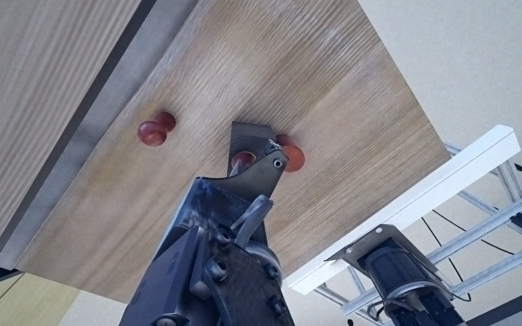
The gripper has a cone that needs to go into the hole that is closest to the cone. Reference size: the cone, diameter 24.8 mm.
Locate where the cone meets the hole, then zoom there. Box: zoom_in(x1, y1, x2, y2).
zoom_in(190, 120, 290, 220)
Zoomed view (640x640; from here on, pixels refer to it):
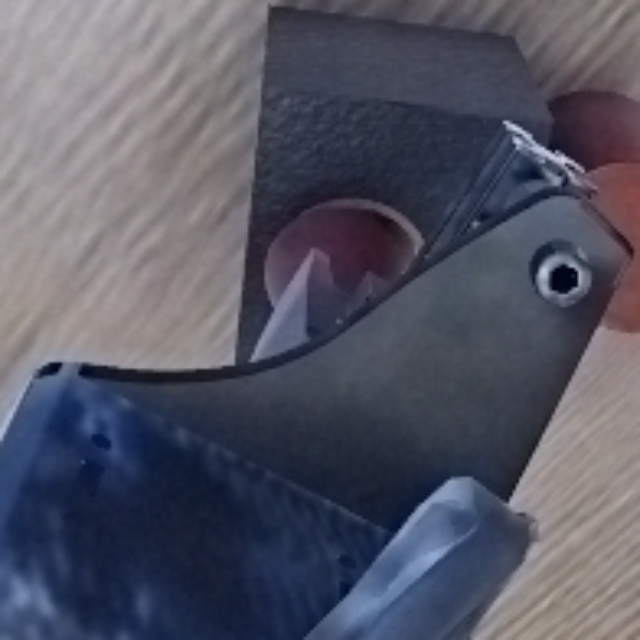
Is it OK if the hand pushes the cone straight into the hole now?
Not yet. Swing the cone's back end 8.0 degrees farther from the camera, pivoting on its leading end. Shift the cone 3.0 mm right and 2.0 mm farther from the camera. Then slide it straight in.
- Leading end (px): (334, 272)
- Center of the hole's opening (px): (350, 270)
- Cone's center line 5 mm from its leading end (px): (335, 282)
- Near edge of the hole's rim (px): (347, 207)
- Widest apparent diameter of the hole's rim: 140 px
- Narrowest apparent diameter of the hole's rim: 123 px
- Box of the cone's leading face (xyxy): [264, 206, 403, 336]
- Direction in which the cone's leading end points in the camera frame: [-0.11, -0.33, 0.94]
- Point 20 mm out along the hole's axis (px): (354, 324)
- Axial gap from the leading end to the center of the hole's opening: 4.4 mm
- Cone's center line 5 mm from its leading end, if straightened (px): (334, 285)
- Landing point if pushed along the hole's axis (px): (333, 261)
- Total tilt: 8.1 degrees
